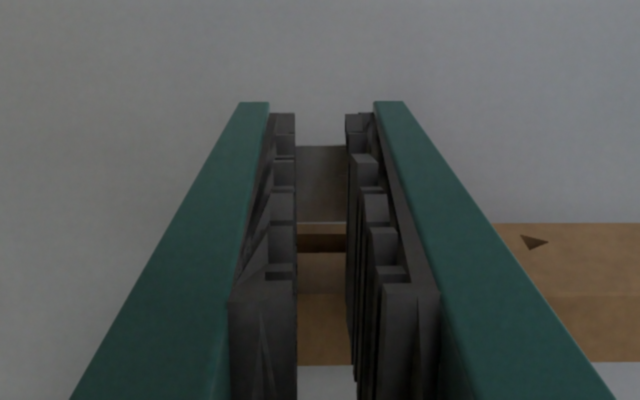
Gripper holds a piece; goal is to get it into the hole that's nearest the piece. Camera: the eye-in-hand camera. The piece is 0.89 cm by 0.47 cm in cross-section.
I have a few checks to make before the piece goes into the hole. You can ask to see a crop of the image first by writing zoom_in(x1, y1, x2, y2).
zoom_in(210, 100, 420, 310)
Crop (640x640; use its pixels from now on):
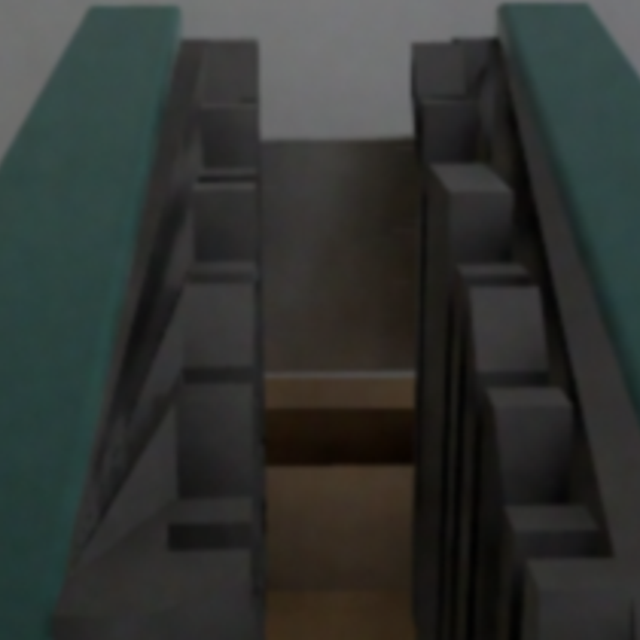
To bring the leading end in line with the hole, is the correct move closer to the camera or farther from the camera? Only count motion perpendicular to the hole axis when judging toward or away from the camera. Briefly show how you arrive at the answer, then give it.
Leading end at (329, 342), hole at (329, 436)
Gap along the axis ≈ 7.1 mm
Pushed straight in, it lands at (327, 460)
Its miss has a component of 23.8 px closer to the camera
Scale that way ≈ 10.42 px/mm
Offset = 23.8 / 10.42 = 2.3 mm
So: farther
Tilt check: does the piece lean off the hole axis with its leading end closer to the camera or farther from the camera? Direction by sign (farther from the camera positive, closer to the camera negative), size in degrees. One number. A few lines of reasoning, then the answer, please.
If it were straight, the piece would be seen about 60° from end-on
It's seen about 51° from end-on
Its back end leans 60 - 51 = 9° closer to the camera, so its leading end points farther from the camera
So: 9
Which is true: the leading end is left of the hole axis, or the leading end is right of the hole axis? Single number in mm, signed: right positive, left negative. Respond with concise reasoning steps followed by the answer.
Leading end at (329, 342), hole at (329, 436)
Gap along the axis ≈ 7.1 mm
Pushed straight in, it lands at (327, 460)
Its miss has a component of 1.7 px left
Scale that way ≈ 18.98 px/mm
Offset = 1.7 / 18.98 = 0.1 mm
So: -0.1
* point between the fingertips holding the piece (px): (339, 268)
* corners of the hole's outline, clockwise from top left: (238, 408), (417, 408), (425, 465), (236, 466)
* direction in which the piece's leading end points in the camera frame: [0.00, 0.79, 0.61]
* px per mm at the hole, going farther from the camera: 10.2
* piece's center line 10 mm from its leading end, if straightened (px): (331, 159)
